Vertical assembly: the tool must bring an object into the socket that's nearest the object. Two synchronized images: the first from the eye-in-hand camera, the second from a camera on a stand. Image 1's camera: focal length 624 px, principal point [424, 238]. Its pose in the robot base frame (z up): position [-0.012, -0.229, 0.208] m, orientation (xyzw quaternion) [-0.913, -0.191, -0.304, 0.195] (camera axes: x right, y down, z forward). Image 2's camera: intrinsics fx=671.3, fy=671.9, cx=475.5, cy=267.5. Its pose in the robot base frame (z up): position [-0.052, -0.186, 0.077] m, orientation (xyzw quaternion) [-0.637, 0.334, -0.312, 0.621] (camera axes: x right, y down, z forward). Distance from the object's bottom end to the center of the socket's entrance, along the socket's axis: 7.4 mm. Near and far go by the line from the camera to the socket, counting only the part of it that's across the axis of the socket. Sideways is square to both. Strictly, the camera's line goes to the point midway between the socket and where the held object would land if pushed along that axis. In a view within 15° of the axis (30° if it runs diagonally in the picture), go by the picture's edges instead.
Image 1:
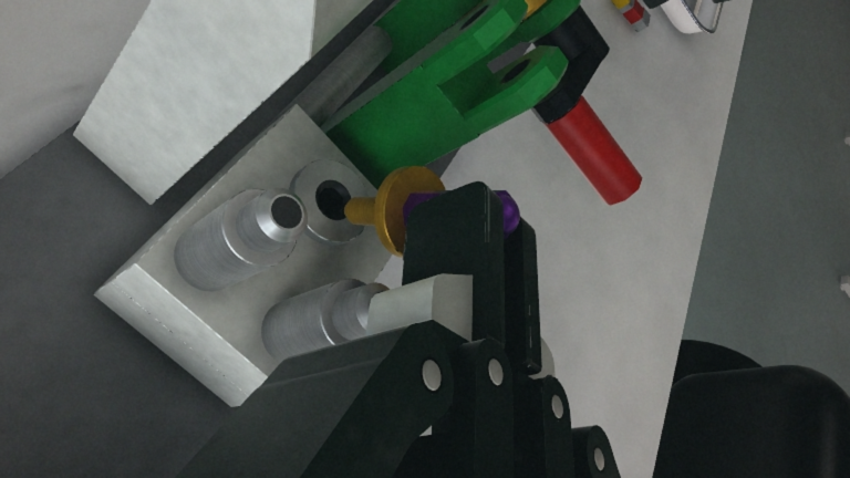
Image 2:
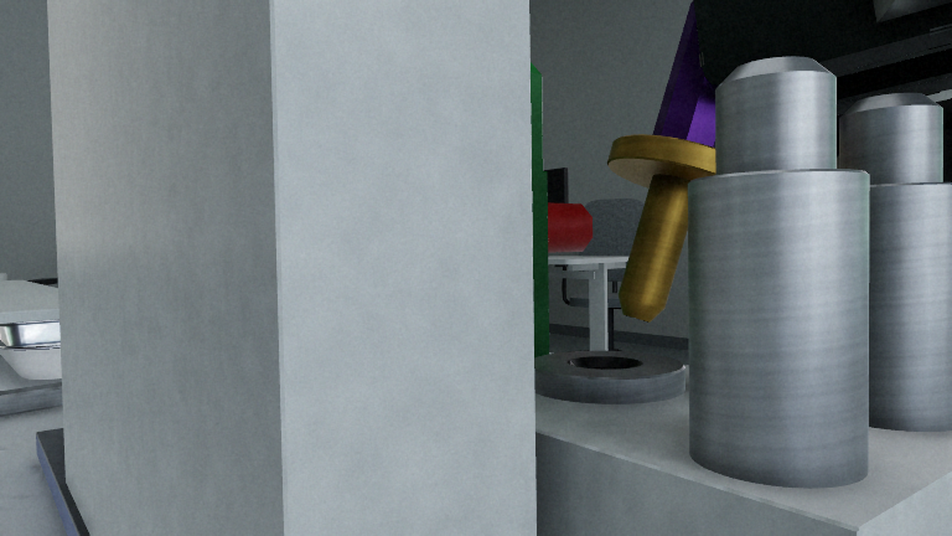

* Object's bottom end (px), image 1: [350, 210]
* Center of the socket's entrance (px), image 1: [334, 200]
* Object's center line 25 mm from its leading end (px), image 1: [410, 212]
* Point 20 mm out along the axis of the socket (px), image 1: [372, 179]
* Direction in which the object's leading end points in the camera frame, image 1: [-0.71, -0.05, 0.70]
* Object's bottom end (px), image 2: [636, 318]
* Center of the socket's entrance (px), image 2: [604, 362]
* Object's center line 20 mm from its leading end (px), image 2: [669, 204]
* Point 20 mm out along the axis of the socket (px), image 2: [603, 244]
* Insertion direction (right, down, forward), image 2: [0.02, 1.00, 0.03]
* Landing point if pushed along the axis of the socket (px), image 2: [636, 362]
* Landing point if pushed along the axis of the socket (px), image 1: [336, 217]
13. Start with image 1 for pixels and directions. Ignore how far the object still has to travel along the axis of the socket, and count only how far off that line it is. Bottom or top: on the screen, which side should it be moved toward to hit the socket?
top
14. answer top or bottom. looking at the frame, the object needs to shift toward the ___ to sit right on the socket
top
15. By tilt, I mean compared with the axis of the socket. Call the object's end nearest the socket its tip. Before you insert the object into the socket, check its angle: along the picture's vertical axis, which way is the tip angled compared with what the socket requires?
Up
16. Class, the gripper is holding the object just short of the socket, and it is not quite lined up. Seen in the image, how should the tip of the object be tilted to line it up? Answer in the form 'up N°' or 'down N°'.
down 17°
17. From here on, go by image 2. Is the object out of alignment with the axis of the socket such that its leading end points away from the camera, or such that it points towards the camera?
Towards
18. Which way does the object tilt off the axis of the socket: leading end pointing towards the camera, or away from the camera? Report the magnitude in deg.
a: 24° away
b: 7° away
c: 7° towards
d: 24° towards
c
